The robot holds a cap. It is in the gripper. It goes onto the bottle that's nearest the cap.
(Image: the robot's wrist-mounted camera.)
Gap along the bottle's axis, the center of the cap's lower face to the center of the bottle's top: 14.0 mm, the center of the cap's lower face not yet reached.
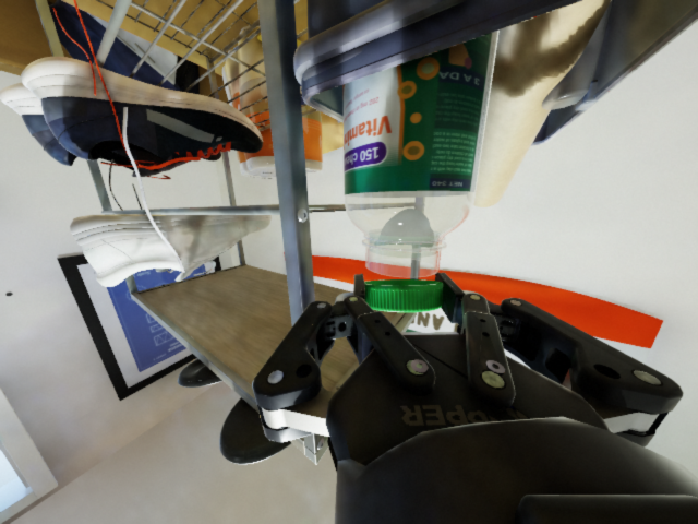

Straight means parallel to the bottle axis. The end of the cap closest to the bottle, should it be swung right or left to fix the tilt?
It should be swung right.
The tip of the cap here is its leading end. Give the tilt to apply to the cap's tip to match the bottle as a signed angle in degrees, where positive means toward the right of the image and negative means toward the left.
+5°
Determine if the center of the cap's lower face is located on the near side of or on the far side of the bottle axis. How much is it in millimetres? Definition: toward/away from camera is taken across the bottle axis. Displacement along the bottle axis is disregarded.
Hard to tell from this view: somewhere between 1.0 mm to the near side and 11.0 mm to the far side. I'd look again from closer, or from another side.
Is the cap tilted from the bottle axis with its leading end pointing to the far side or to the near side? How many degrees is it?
Far side, 16 deg
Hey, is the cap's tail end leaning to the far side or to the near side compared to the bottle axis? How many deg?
Near side, 16 deg
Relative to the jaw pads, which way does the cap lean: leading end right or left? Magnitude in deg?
0 deg
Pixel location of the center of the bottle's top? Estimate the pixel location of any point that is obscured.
(400, 266)
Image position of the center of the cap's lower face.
(399, 282)
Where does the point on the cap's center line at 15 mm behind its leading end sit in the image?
(400, 302)
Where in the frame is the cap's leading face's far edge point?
(400, 279)
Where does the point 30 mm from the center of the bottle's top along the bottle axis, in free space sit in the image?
(398, 304)
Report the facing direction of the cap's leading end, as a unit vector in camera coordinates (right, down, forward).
[-0.02, -1.00, 0.02]
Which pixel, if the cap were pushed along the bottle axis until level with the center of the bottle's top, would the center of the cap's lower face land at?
(400, 264)
